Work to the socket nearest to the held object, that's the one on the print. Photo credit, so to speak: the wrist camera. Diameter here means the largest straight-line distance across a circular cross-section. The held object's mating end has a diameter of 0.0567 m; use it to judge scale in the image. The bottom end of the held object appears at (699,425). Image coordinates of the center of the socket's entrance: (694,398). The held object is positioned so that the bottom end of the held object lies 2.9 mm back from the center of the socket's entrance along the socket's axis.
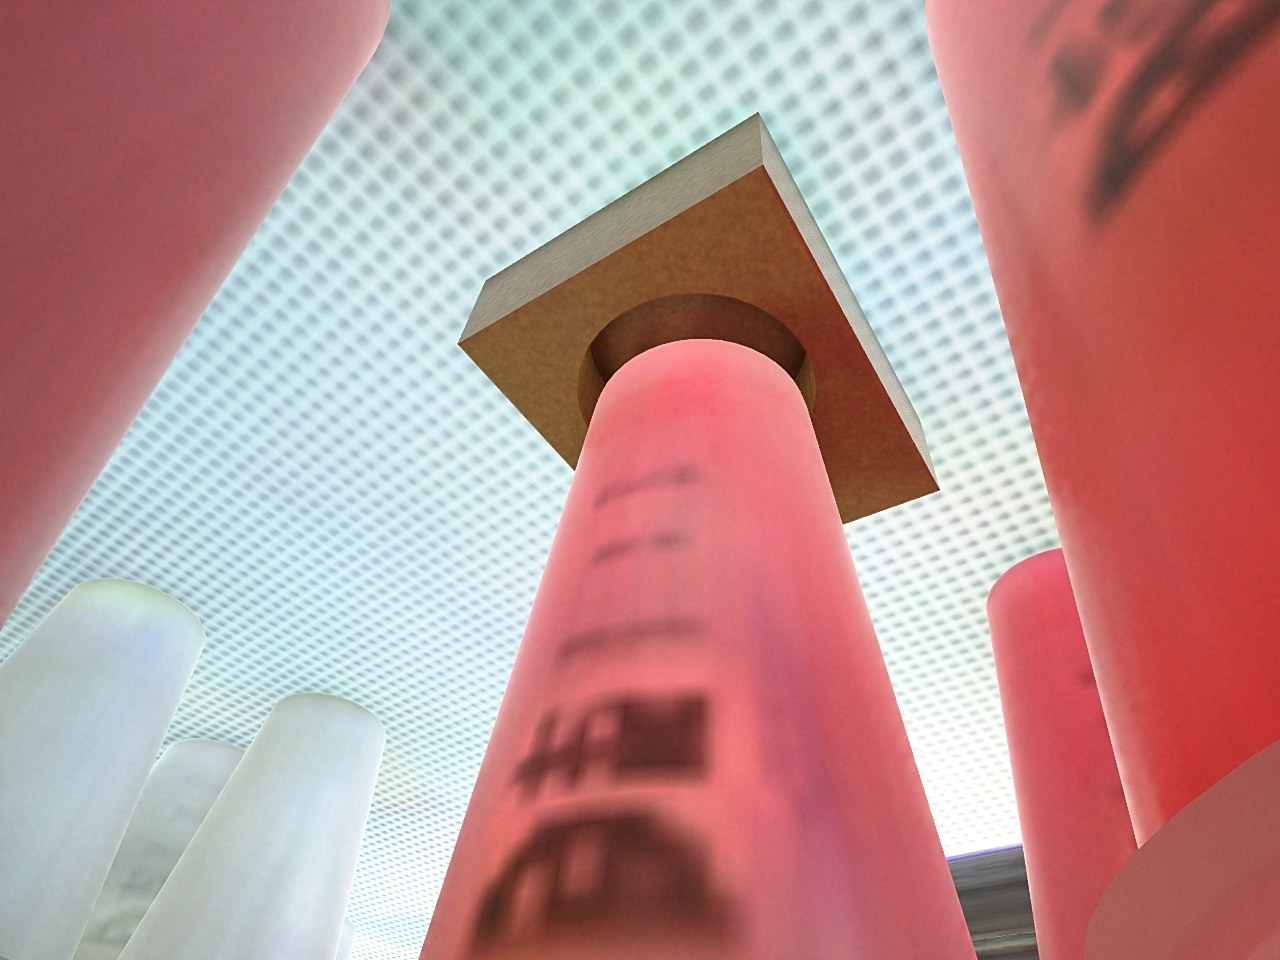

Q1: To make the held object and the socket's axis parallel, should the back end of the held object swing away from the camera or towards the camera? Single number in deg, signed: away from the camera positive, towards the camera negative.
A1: 0.9
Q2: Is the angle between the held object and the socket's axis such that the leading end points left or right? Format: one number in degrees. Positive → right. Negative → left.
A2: -1.0
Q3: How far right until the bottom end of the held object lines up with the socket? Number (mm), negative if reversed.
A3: -1.5
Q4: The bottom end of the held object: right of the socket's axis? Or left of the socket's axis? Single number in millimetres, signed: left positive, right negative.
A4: -1.5
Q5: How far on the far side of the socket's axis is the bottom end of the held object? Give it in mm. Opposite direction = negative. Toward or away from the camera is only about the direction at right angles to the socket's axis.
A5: 6.1
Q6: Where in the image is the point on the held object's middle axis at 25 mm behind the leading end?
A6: (699,493)
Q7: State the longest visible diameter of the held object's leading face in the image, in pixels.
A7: 208
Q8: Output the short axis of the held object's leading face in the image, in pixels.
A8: 164
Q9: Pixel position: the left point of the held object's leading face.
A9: (596,422)
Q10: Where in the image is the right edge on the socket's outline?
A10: (814,402)
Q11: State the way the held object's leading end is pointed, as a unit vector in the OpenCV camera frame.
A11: [0.06, -0.67, 0.74]
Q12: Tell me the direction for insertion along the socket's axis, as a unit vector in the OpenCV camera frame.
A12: [0.08, -0.68, 0.73]
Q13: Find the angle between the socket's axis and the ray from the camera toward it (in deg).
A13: 37.1
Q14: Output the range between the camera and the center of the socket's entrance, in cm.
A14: 19.7 cm
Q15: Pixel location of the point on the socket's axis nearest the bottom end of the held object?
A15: (694,405)
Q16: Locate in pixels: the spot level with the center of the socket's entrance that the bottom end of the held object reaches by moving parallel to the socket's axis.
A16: (700,418)
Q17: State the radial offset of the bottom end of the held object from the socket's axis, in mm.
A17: 6.3
